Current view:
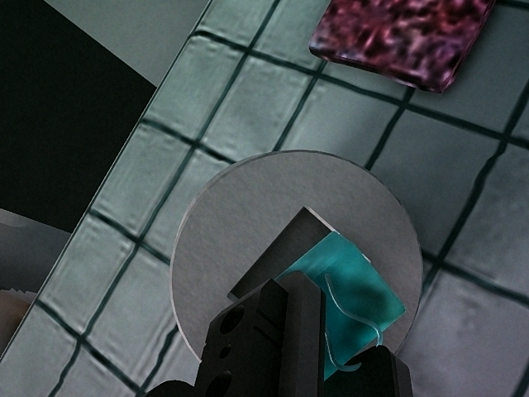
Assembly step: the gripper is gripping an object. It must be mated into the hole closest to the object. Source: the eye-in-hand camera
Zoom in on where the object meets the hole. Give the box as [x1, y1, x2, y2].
[150, 67, 480, 397]
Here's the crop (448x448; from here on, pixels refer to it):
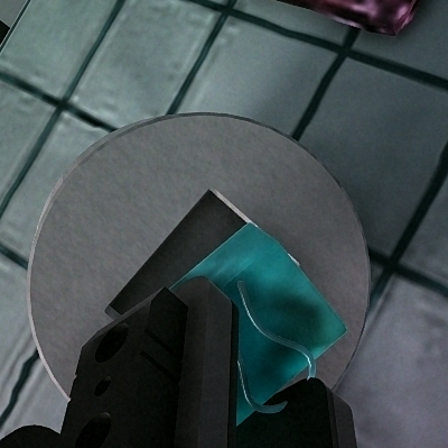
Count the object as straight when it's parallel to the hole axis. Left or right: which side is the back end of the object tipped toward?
Right
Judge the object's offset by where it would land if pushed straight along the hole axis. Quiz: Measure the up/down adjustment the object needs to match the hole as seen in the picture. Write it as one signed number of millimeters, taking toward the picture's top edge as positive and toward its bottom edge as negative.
+1.8 mm
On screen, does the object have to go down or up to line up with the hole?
Up
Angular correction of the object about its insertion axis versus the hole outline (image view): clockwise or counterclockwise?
counterclockwise
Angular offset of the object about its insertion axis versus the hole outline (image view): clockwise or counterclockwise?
clockwise
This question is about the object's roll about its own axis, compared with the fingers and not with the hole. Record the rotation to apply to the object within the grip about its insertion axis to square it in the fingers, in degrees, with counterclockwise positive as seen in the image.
+8.5°
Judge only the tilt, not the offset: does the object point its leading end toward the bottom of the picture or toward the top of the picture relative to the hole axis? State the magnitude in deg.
Up, 7.5°
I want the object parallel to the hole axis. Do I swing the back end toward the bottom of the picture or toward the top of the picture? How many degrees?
Up, 7.5°
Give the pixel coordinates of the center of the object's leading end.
[218, 307]
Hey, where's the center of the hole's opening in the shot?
[203, 287]
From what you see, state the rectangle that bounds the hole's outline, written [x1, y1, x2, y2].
[103, 185, 301, 388]
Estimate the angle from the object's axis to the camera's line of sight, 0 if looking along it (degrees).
26.7°
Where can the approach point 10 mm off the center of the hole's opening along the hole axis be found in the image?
[212, 298]
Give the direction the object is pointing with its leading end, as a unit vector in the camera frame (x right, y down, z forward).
[-0.23, -0.19, 0.95]
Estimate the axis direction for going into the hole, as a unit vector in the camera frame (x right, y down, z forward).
[-0.11, -0.06, 0.99]
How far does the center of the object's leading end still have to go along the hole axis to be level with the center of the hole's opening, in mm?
Can't tell exactly when looking along the axis: probably 5 to 22 mm. A side view would help.
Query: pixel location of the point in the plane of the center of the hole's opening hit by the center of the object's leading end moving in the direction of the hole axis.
[209, 296]
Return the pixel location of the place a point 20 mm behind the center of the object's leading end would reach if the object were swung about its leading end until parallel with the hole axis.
[242, 334]
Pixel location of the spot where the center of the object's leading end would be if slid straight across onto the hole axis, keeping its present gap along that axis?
[211, 297]
